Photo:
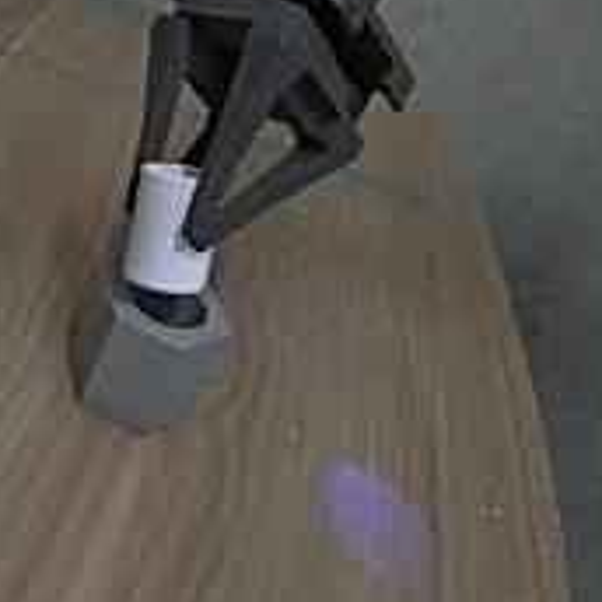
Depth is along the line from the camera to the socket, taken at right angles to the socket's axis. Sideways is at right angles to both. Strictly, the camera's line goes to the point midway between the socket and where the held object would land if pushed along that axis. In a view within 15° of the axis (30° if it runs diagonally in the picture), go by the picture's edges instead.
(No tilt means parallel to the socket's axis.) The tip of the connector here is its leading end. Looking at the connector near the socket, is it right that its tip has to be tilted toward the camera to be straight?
No
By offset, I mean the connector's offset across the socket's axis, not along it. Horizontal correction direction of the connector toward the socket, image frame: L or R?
R
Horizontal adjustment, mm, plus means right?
4.9 mm
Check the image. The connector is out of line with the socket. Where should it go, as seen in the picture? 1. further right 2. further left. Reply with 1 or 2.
1
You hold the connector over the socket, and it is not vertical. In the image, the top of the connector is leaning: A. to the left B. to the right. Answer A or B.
A
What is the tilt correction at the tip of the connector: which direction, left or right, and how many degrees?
Left, 11°
